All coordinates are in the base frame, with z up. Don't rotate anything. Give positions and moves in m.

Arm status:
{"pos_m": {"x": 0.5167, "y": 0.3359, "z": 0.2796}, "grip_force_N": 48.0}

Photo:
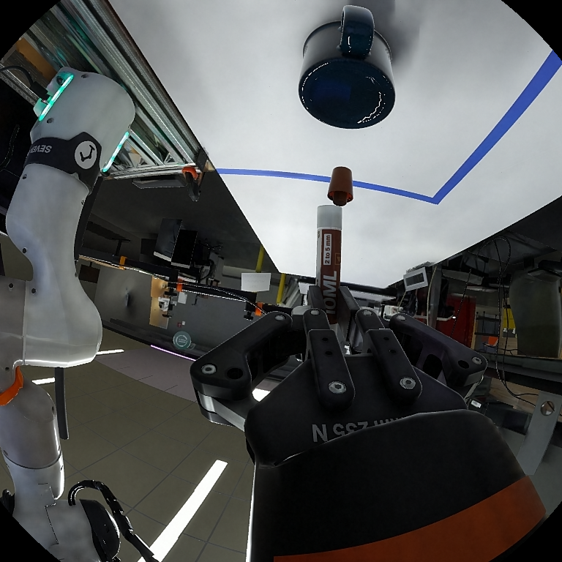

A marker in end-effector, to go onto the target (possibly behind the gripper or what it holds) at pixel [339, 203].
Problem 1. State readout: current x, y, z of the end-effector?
{"x": 0.5167, "y": 0.3359, "z": 0.2796}
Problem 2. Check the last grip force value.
48.0 N
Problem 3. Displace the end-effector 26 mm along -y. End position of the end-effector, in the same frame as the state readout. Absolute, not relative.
{"x": 0.5167, "y": 0.3099, "z": 0.2796}
